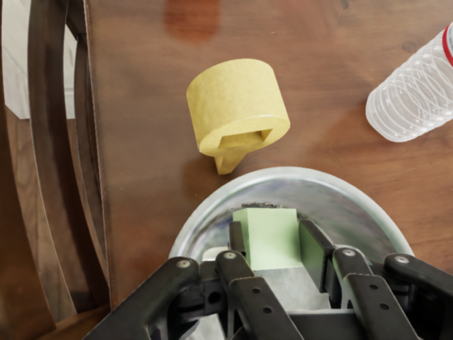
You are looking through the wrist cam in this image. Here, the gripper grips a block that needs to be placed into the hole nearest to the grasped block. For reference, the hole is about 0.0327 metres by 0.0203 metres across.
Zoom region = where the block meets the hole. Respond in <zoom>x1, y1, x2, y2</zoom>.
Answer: <zoom>200, 80, 420, 300</zoom>
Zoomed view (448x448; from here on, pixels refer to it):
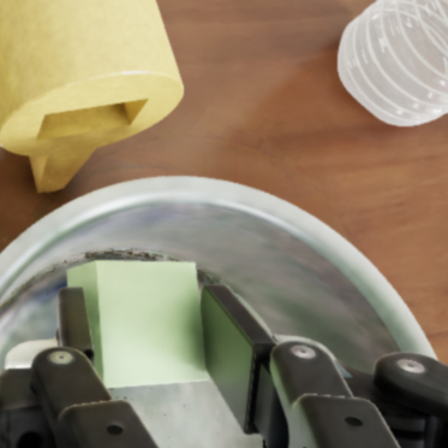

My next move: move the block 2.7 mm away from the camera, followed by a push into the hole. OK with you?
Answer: Not yet. Swing the block's back end 11 degrees right, pivoting on its leading end. Twist it 13 degrees counterclockwise, as seen from its back end. Then make that move, and slide it straight in.

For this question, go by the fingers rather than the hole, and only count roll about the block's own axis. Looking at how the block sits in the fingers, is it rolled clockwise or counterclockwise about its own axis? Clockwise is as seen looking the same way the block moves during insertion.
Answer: clockwise

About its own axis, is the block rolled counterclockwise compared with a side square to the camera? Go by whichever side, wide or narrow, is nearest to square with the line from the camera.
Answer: no
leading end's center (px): [130, 266]
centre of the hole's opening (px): [90, 120]
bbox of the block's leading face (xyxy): [66, 260, 196, 271]
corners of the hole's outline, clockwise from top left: [44, 114], [149, 98], [130, 125], [35, 140]
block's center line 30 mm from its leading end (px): [138, 376]
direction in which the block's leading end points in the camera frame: [-0.04, -0.96, 0.27]
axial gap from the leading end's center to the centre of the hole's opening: 46.6 mm
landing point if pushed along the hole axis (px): [89, 117]
